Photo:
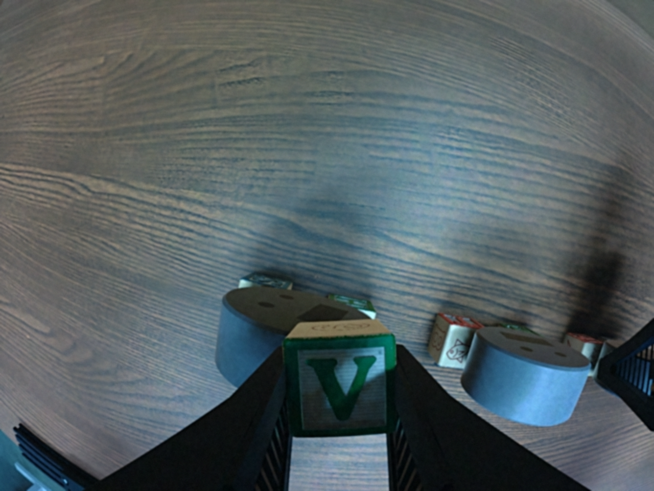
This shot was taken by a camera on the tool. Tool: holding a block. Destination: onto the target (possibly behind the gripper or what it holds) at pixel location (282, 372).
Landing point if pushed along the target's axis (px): (339,356)
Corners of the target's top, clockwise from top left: (266,328), (313,339), (297,411), (255,401)
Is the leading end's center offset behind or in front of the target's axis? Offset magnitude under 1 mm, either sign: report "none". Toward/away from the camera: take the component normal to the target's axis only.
In front
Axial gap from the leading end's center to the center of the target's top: 4 mm
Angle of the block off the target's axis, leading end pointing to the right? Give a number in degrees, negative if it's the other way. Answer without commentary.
1.7
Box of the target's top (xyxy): [255, 328, 313, 411]
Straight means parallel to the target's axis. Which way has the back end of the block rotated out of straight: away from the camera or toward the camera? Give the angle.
Toward the camera, 8.8°
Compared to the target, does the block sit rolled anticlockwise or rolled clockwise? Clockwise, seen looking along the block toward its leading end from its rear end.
Anticlockwise
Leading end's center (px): (339,361)
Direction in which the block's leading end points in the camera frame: [0.03, 0.11, 0.99]
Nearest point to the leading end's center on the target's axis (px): (280,377)
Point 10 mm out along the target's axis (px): (278,384)
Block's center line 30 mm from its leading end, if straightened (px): (341,405)
